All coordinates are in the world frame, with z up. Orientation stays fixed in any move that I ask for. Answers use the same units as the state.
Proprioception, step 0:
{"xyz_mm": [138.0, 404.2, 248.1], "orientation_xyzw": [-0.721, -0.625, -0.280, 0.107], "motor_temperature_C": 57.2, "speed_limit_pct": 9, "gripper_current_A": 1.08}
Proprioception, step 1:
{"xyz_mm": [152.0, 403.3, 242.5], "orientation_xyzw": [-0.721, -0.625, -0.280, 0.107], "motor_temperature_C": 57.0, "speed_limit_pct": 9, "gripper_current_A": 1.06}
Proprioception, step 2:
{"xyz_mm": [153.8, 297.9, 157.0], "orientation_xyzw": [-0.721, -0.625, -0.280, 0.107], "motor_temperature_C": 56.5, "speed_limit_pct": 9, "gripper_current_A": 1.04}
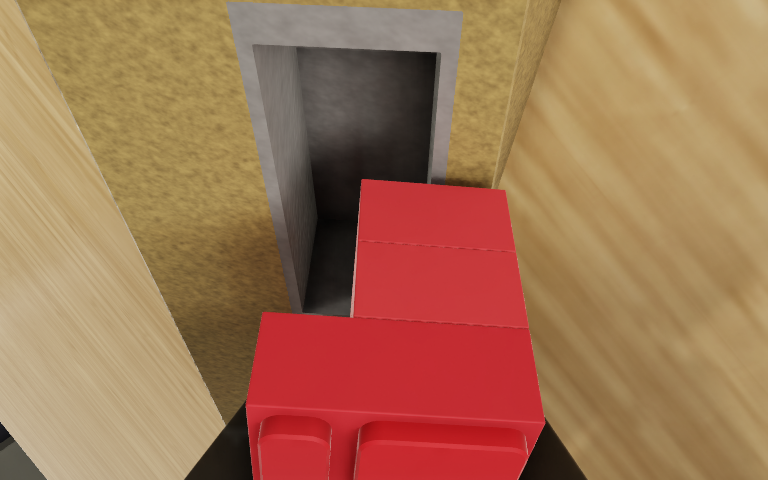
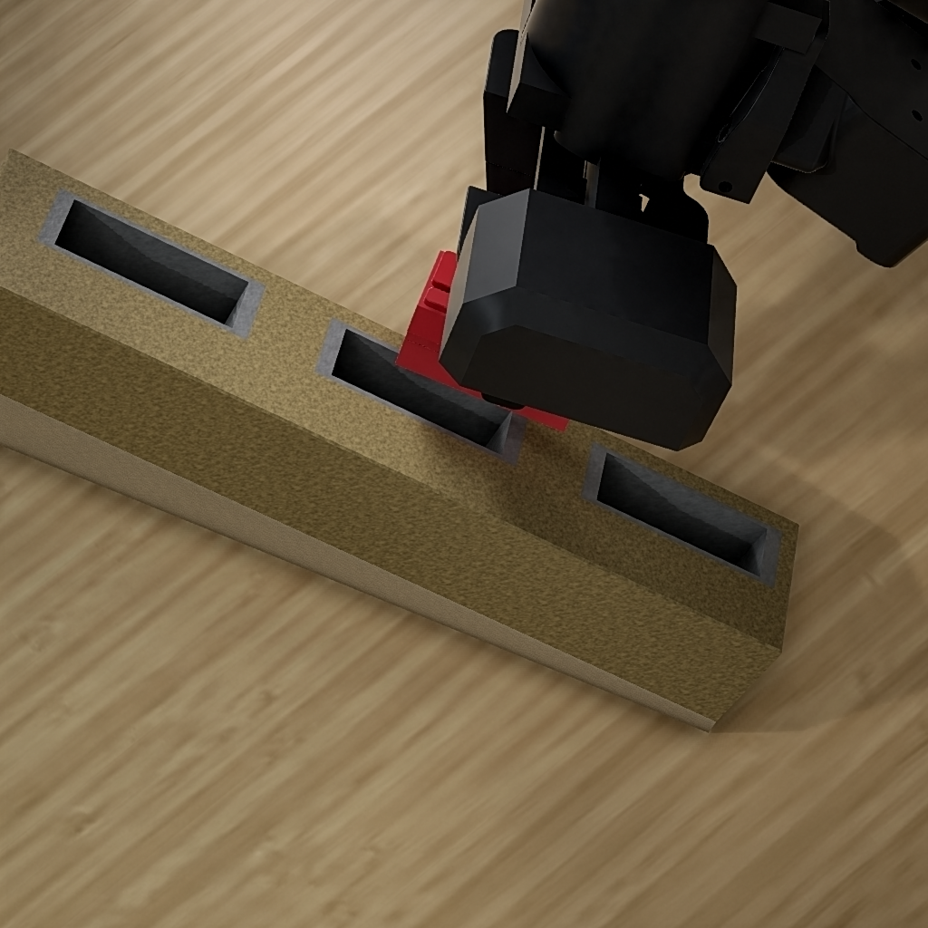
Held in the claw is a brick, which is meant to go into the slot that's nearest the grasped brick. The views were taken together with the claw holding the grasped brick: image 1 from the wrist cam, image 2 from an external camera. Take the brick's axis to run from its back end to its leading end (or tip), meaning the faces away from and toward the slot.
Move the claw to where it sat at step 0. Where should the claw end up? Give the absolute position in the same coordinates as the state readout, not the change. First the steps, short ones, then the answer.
Now at [153.8, 297.9, 157.0]
Move by [-15.8, 106.3, 91.1]
x: 153.8 - 15.8 = 138.0
y: 297.9 + 106.3 = 404.2
z: 157.0 + 91.1 = 248.1
Final answer: [138.0, 404.2, 248.1]
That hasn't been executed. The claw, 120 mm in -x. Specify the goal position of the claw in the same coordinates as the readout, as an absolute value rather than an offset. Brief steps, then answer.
Now at [153.8, 297.9, 157.0]
Move by [-120.0, 0.0, 0.0]
x: 153.8 - 120.0 = 33.8
y: 297.9 + 0.0 = 297.9
z: 157.0 + 0.0 = 157.0
Final answer: [33.8, 297.9, 157.0]
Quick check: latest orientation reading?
[-0.721, -0.625, -0.280, 0.107]
